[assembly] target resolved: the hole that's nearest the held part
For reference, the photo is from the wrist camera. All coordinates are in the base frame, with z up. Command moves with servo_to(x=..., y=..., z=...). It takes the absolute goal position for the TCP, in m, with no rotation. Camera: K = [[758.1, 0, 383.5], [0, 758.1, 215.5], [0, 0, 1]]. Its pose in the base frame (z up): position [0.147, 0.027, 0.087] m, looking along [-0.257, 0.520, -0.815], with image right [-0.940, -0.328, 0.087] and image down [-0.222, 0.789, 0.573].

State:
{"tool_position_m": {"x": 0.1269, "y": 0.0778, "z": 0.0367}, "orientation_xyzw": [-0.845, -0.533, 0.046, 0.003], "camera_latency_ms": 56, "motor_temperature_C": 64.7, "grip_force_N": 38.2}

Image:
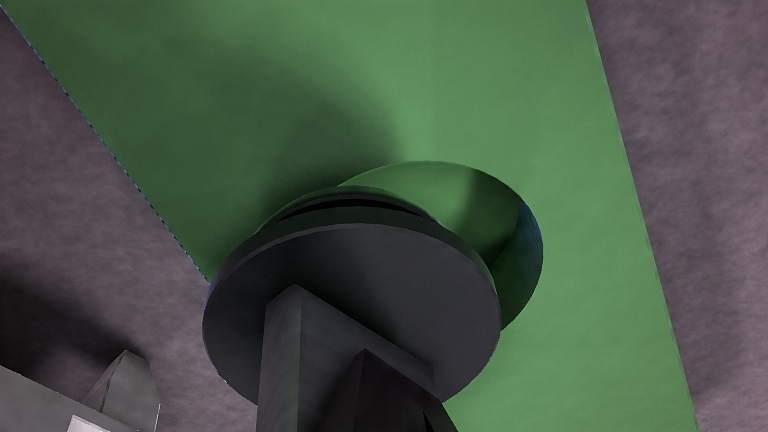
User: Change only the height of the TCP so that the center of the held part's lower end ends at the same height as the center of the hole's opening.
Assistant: servo_to(x=0.1269, y=0.0778, z=0.0324)
